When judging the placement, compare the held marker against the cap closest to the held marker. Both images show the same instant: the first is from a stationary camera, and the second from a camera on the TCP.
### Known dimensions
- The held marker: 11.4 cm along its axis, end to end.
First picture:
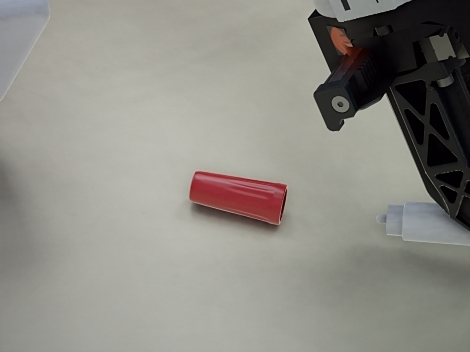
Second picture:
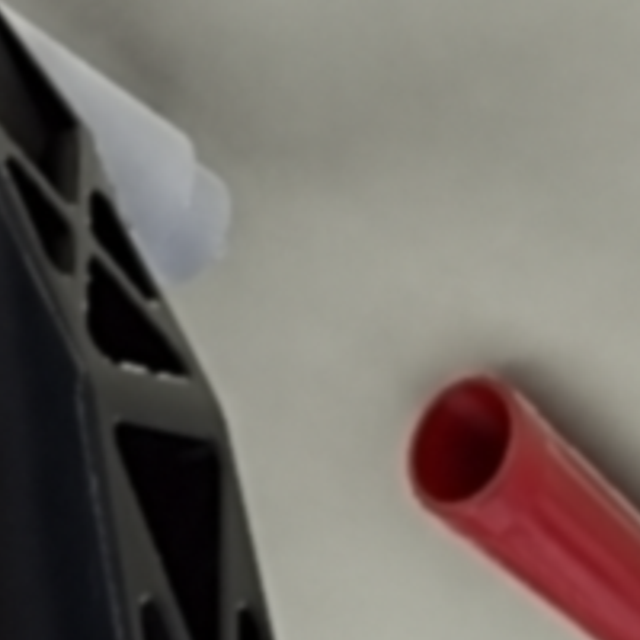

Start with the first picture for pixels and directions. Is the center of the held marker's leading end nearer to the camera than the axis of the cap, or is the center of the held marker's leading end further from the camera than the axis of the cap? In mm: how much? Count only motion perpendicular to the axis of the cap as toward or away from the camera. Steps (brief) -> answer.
The first picture: leading end at (376, 218), cap at (283, 205)
The second picture: leading end at (221, 251), cap at (461, 442)
Let g be the gap along the axis, d the offset away from the first picture's camera, and s the offset downward in the first picture
s ≈ -2.3 mm
In the first picture it looks 34.5 mm out along the axis: 1.0 g + 0.08 d = 34.5
In the second picture it looks 25.7 mm out along the axis: 0.79 g + 0.59 d + 0.17 s = 25.7
Solving: g = 34.7 mm, d = -2.2 mm
So: 2.2 mm nearer
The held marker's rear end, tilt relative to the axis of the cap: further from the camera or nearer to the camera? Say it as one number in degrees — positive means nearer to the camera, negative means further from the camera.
6
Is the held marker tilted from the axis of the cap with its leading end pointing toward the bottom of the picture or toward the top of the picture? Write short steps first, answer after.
Leading end at (376, 218)
20 mm back along its center line: (430, 222)
If it were straight, that would be at (429, 229)
The difference has a component of 7.1 px toward the top of the picture
At about 2.73 px/mm, that's 7.1 / 2.73 = 2.6 mm
Its rear end leans asin(2.6 / 20) = 7° that way, so its leading end points toward the bottom of the picture
So: Down
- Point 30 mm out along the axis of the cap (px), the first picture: (362, 221)
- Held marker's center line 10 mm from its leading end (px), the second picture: (149, 200)
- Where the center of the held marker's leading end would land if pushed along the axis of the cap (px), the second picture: (469, 468)
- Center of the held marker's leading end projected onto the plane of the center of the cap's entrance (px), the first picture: (284, 198)
